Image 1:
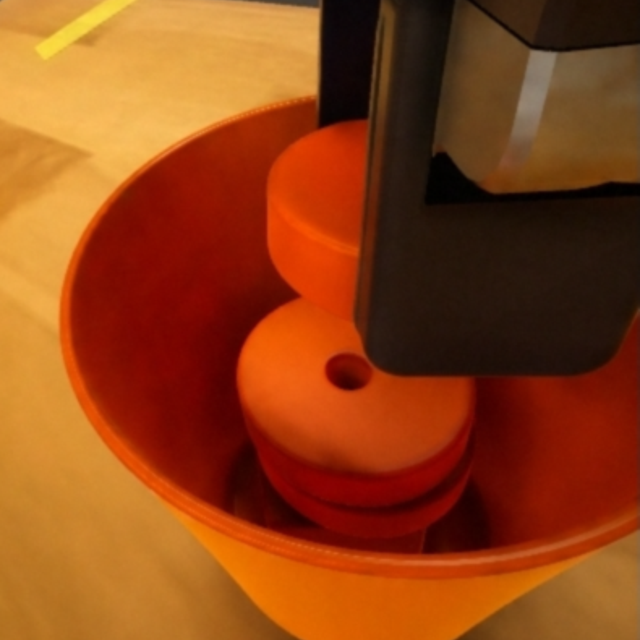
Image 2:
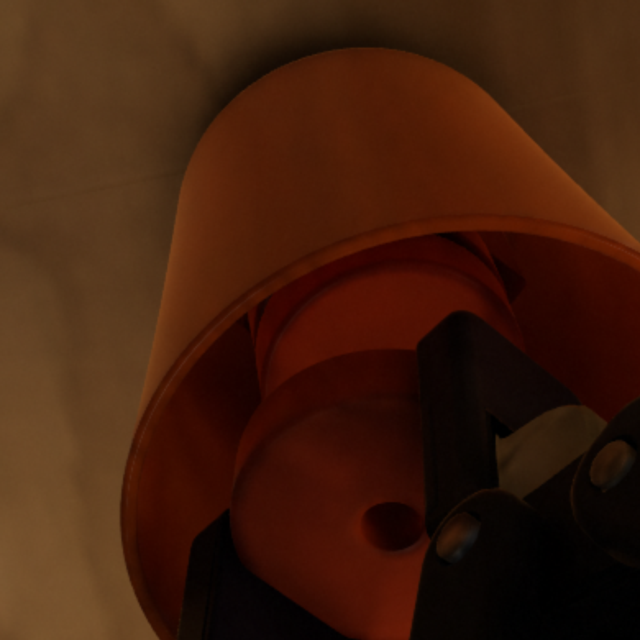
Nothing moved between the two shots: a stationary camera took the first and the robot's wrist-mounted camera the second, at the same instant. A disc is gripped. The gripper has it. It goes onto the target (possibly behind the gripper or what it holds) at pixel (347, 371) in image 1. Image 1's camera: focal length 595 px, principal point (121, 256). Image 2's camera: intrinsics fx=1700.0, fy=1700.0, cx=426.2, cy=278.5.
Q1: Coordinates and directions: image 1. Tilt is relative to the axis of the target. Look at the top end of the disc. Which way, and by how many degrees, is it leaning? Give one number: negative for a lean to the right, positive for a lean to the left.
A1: -3°
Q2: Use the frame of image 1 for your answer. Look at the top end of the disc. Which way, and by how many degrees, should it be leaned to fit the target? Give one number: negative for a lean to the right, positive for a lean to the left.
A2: +3°
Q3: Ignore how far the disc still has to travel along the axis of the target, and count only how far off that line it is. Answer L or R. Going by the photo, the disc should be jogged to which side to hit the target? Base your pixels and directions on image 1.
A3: L
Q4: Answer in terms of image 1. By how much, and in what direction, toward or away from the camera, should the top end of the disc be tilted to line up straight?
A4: 9° toward the camera
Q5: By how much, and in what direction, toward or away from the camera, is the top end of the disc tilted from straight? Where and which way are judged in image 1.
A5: 9° away from the camera
